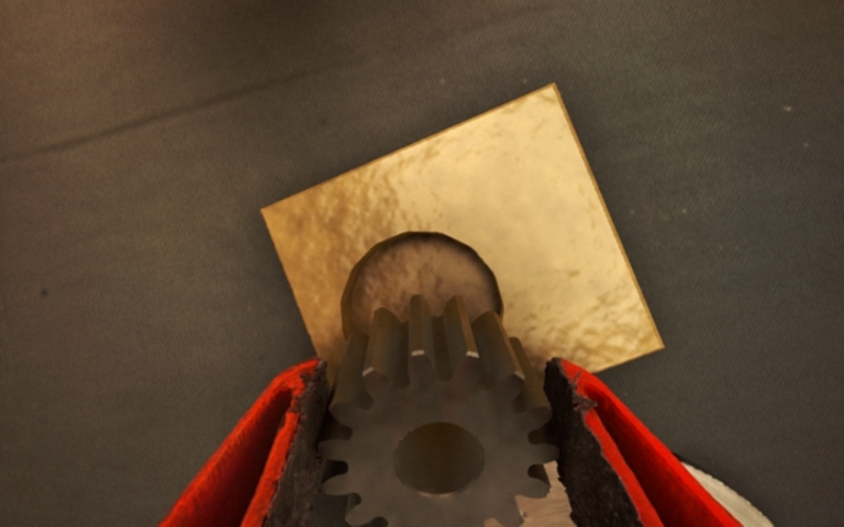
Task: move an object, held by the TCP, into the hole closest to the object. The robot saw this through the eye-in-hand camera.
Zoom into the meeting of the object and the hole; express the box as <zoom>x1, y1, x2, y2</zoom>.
<zoom>280, 57, 750, 527</zoom>
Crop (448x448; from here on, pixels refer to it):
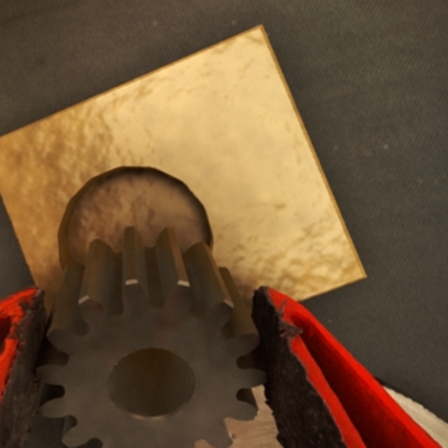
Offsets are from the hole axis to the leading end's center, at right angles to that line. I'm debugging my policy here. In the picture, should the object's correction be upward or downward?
Upward
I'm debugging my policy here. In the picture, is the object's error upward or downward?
Downward
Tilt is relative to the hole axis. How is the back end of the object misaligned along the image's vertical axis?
Tilted down
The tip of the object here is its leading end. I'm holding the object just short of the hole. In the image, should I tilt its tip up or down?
Down
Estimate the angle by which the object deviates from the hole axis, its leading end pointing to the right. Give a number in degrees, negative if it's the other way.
-7
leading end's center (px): (145, 308)
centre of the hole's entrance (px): (134, 243)
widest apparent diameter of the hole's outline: 156 px
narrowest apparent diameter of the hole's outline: 154 px
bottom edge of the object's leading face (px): (144, 383)
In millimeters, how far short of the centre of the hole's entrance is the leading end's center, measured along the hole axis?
Hard to tell when looking along the axis: roughly 16 to 29 mm. A look from the side would help.
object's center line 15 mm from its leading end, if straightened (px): (139, 328)
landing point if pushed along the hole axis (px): (151, 289)
